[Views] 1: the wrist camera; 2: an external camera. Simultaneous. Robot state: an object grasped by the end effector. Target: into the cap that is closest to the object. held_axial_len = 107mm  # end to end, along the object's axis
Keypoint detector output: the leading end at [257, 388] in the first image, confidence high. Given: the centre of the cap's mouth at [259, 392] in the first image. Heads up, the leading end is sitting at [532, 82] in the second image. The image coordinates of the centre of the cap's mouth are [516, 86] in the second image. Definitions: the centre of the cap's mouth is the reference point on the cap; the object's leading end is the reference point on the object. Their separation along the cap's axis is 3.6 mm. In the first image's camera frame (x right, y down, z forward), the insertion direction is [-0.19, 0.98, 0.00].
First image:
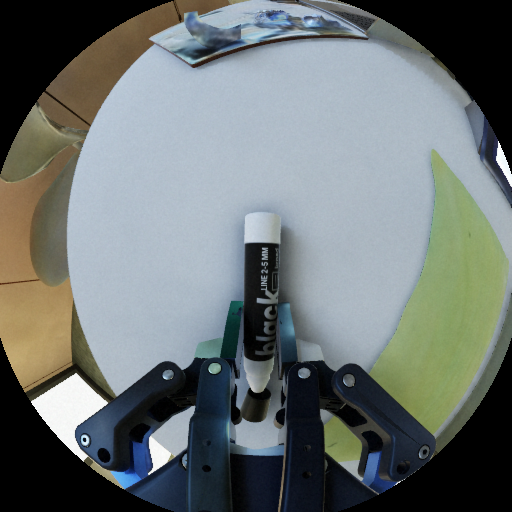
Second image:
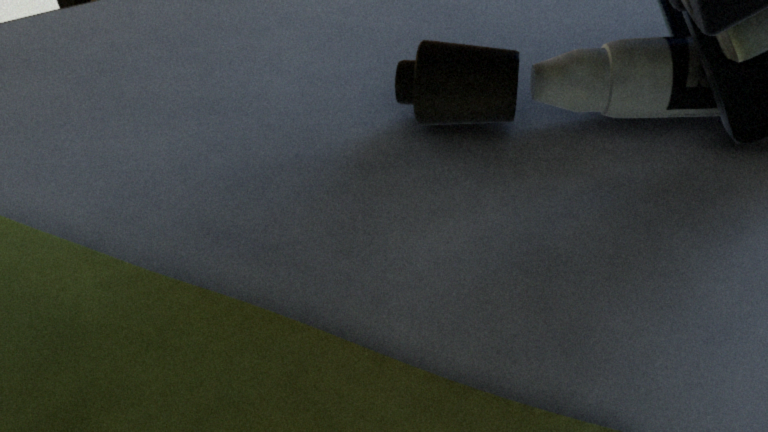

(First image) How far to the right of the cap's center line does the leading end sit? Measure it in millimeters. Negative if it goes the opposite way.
-1.8
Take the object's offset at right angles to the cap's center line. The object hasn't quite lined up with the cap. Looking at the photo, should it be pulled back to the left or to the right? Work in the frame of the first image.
It should be pulled back to the right.
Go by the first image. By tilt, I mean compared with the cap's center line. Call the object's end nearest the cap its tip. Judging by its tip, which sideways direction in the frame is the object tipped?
Right
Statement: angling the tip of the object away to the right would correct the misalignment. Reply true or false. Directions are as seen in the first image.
false
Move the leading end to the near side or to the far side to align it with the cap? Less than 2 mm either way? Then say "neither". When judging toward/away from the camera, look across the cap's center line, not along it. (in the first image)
neither
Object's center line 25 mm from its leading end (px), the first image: [258, 358]
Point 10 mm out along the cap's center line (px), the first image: [262, 382]
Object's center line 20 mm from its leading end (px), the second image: [621, 79]
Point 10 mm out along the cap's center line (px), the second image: [561, 88]
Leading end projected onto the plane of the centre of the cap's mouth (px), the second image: [517, 81]
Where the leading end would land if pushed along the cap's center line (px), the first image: [256, 392]
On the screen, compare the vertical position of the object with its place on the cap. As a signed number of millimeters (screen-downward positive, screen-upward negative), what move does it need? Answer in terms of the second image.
+1.1 mm
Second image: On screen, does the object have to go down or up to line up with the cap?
Down
